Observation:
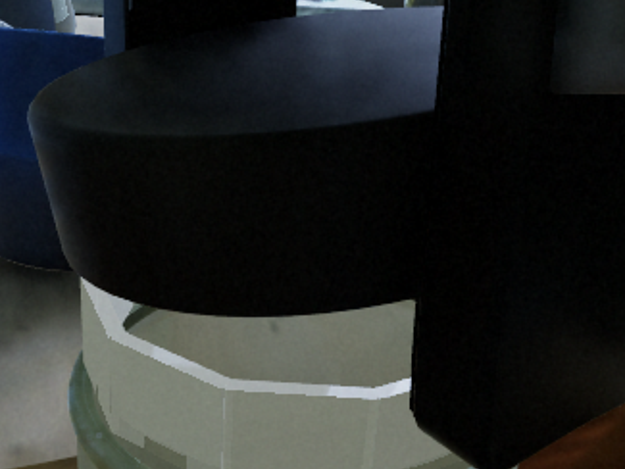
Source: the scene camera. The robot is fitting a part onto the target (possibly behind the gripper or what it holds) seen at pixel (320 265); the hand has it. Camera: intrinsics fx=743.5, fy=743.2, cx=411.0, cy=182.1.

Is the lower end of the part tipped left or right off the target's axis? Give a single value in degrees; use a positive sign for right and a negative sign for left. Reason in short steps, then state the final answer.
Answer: Lower end at (336, 183)
10 mm back along its center line: (323, 85)
If it were straight, that would be at (345, 84)
The difference has a component of 21.8 px left
At about 10.66 px/mm, that's 21.8 / 10.66 = 2.0 mm
Its top leans asin(2.0 / 10) = 12° that way, so its lower end points right
=> 12

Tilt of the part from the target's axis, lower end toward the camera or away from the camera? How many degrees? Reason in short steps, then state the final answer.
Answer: If it were straight, the part would be seen about 70° from end-on
It's seen about 68° from end-on
Its top leans 70 - 68 = 2° toward the camera, so its lower end points away from the camera
=> 2 degrees away
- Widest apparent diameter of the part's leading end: 539 px
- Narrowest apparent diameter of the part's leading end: 210 px
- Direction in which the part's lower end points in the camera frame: [0.08, 0.92, 0.38]
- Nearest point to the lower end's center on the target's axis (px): (327, 183)
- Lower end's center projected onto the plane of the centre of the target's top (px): (329, 264)
